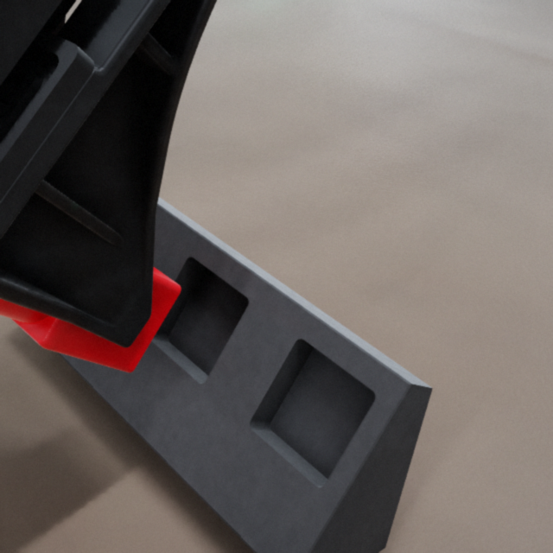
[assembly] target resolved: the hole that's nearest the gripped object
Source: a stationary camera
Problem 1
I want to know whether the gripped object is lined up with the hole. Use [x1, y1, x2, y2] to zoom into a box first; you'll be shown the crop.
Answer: [80, 210, 330, 460]
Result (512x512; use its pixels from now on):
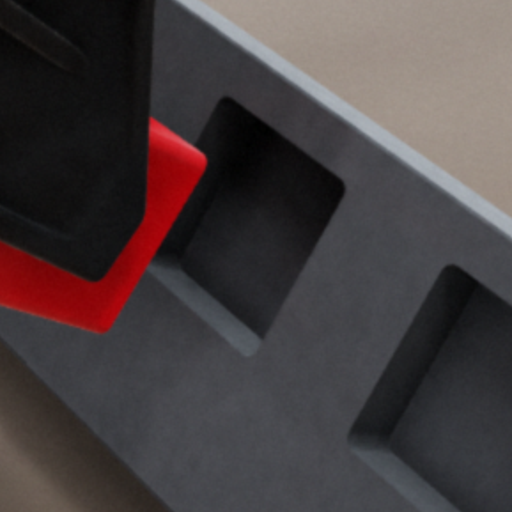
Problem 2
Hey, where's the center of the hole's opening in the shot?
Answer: [236, 223]
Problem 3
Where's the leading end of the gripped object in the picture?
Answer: [97, 202]
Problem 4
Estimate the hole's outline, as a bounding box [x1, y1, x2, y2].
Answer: [133, 91, 349, 361]
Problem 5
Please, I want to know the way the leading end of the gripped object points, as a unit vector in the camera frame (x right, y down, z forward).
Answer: [0.51, 0.28, 0.81]
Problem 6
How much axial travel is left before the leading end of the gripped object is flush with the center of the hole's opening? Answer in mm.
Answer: 31.3 mm
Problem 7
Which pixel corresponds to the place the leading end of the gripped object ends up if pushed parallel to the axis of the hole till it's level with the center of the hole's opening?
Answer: [232, 233]
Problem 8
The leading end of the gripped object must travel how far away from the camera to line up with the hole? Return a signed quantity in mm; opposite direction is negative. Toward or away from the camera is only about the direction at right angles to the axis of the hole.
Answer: -0.4
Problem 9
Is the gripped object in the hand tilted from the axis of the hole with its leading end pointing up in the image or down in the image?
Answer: Down
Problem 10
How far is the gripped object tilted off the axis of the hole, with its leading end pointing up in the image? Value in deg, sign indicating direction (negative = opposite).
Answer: -5.6
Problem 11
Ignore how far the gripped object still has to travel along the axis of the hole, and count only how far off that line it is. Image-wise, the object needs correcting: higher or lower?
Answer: Higher
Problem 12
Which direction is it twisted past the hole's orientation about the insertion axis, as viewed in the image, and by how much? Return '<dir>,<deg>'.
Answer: counterclockwise,2.3
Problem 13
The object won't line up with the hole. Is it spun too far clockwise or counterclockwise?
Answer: It's spun 2.3° too far counterclockwise.
